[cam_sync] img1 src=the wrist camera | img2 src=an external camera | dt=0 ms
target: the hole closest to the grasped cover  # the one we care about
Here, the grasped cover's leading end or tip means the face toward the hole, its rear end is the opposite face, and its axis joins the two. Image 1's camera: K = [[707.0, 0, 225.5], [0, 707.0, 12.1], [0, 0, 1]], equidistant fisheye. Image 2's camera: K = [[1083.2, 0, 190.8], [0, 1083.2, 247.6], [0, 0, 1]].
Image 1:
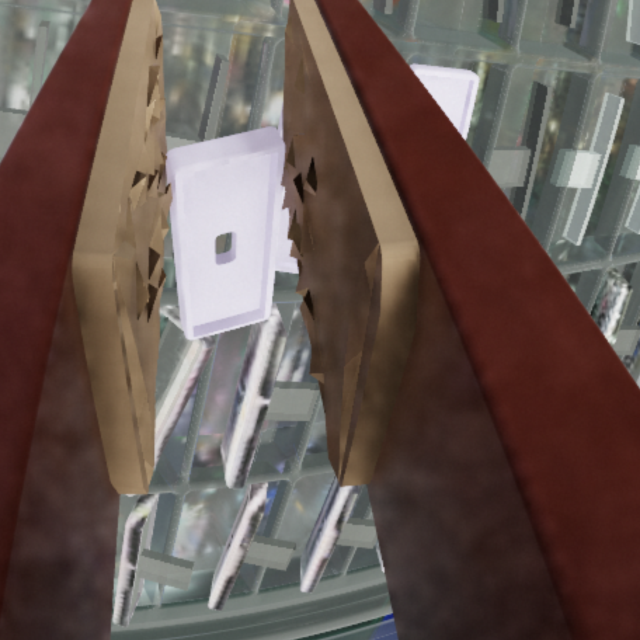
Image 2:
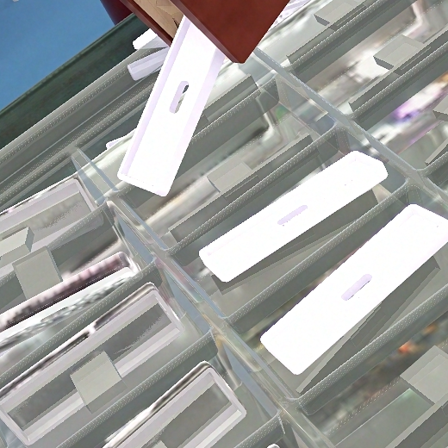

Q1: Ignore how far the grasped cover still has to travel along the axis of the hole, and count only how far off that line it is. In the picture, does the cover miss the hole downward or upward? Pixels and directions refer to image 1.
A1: It misses downward in the picture.

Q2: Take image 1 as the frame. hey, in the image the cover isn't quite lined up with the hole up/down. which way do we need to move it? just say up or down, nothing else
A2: up

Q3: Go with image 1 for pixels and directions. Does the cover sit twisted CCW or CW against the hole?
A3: It sits twisted 18° CCW.

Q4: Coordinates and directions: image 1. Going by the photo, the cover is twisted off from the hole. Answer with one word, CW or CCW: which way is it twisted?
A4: CCW

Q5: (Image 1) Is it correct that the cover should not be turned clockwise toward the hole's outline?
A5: No

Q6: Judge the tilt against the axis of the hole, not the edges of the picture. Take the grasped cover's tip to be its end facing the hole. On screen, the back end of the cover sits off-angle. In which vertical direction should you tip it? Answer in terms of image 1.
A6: Up

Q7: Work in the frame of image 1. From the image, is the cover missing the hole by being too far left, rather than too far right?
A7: No

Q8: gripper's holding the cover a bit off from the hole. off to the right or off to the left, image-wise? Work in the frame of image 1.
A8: to the right
